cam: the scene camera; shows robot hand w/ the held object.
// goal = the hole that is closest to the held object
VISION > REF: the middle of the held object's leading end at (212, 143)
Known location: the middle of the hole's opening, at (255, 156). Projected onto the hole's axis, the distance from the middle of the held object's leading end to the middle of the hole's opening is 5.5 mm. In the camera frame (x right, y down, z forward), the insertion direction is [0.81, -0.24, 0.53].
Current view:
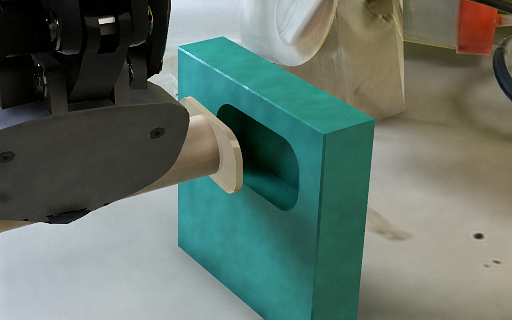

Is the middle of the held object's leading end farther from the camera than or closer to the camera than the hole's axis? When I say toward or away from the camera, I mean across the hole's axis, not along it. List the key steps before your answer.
Leading end at (212, 143), hole at (255, 156)
Gap along the axis ≈ 5.5 mm
Pushed straight in, it lands at (227, 138)
Its miss has a component of 21.7 px farther from the camera
Scale that way ≈ 1.75 px/mm
Offset = 21.7 / 1.75 = 12.4 mm
=> farther
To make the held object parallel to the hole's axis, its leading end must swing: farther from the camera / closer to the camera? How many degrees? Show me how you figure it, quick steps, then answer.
If it were straight, the held object would be seen about 60° from end-on
It's seen about 67° from end-on
Its tail end leans 67 - 60 = 7° farther from the camera, so its leading end points closer to the camera
=> 7° farther
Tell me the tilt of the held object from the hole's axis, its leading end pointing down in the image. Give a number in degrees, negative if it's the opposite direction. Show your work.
Leading end at (212, 143)
10 mm back along its center line: (182, 150)
If it were straight, that would be at (184, 150)
The difference has a component of 0.7 px up in the image
At about 3.36 px/mm, that's 0.7 / 3.36 = 0.2 mm
Its tail end leans asin(0.2 / 10) = 1° that way, so its leading end points down in the image
=> 1
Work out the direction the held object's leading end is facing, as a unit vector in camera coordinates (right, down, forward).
[0.88, -0.24, 0.42]
